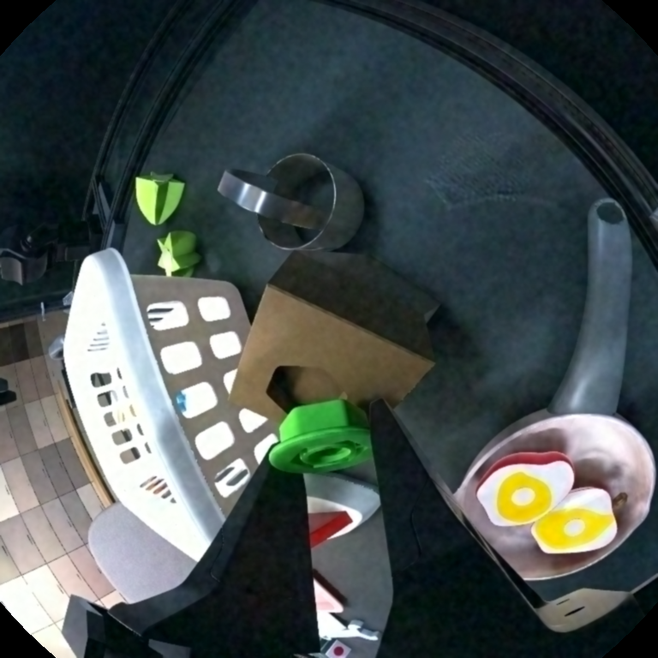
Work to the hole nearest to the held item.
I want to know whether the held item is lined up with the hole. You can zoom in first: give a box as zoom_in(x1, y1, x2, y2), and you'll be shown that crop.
zoom_in(150, 270, 400, 520)
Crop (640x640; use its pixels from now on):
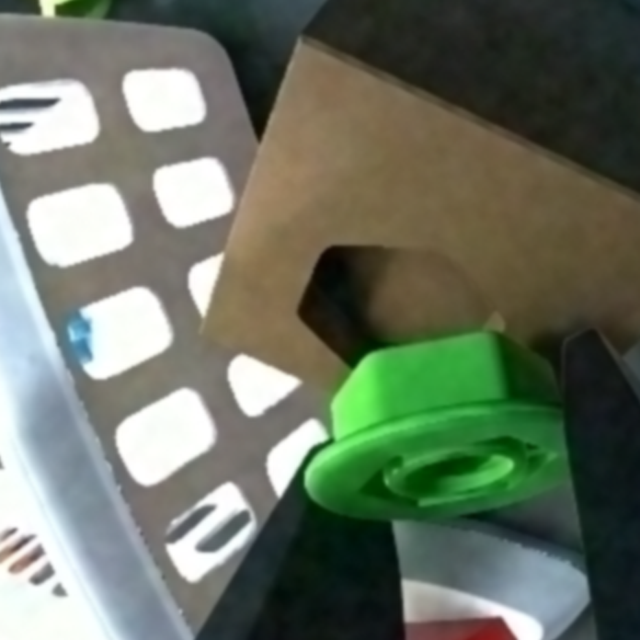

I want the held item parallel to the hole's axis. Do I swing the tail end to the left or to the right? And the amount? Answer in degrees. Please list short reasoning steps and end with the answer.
Leading end at x=440, y=384
10 mm back along its center line: x=455, y=460
If it were straight, that would be at x=426, y=450
The difference has a component of 30.5 px to the right
At about 8.81 px/mm, that's 30.5 / 8.81 = 3.5 mm
Its tail end leans asin(3.5 / 10) = 20° that way, so its leading end points to the left
Final answer: 20° left

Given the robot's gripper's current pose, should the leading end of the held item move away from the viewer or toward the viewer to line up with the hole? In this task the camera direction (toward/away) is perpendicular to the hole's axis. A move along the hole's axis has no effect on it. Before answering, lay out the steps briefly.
Leading end at x=440, y=384, hole at x=397, y=320
Gap along the axis ≈ 10.3 mm
Pushed straight in, it lands at x=453, y=324
Its miss has a component of 9.3 px toward the viewer
Scale that way ≈ 5.14 px/mm
Offset = 9.3 / 5.14 = 1.8 mm
Final answer: away

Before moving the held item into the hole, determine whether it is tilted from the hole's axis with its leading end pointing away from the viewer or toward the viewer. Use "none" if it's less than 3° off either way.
toward

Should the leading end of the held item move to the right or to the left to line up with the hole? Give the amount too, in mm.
7.3 mm left

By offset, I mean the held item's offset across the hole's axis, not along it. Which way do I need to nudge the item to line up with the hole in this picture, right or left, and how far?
Left, 7.3 mm

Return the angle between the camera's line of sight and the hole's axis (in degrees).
47

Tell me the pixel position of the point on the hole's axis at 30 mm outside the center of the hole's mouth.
x=342, y=514

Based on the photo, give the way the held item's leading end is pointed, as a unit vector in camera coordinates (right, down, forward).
[-0.17, -0.72, 0.67]
